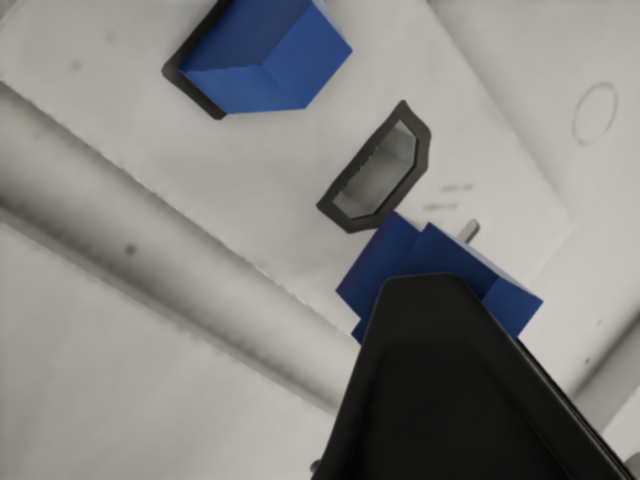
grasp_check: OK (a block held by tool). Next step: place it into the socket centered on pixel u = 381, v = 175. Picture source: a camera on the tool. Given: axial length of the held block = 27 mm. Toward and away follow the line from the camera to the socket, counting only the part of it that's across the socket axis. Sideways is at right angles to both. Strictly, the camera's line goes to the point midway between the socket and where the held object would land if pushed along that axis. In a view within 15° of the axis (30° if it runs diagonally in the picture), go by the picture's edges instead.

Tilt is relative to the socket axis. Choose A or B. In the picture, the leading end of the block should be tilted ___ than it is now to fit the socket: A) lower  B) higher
A
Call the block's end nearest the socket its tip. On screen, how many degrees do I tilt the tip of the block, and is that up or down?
4°, down
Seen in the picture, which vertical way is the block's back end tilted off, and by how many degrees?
Down, 4°
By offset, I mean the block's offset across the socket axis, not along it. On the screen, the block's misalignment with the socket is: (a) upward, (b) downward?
(b) downward
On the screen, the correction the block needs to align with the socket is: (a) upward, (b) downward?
(a) upward
